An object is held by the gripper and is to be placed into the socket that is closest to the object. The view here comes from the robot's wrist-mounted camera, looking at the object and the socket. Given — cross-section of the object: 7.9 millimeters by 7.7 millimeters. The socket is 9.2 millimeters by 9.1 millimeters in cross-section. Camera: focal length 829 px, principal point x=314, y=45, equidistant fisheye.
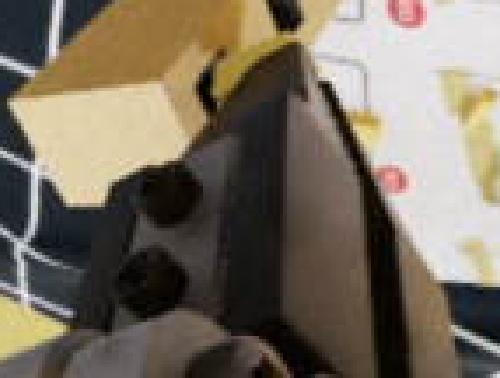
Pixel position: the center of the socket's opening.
x=221, y=94
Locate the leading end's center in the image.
x=230, y=99
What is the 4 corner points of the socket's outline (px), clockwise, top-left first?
x=222, y=50, x=245, y=102, x=220, y=139, x=195, y=85
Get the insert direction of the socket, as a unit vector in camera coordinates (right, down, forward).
[-0.89, 0.13, 0.44]
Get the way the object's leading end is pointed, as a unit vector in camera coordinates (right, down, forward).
[-0.85, 0.36, 0.37]
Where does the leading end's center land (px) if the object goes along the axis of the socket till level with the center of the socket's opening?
x=210, y=101
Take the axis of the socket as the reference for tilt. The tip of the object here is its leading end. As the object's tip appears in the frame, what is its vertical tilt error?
Tip tilted down
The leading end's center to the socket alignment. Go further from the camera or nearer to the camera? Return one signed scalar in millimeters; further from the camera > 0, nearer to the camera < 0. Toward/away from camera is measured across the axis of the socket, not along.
3.1
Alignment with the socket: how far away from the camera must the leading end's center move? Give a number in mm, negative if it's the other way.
3.1
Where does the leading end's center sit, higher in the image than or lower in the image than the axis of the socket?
lower
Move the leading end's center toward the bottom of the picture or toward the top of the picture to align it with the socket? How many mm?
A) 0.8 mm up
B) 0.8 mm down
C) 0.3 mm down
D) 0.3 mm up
A
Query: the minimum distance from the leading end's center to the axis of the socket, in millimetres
3.2
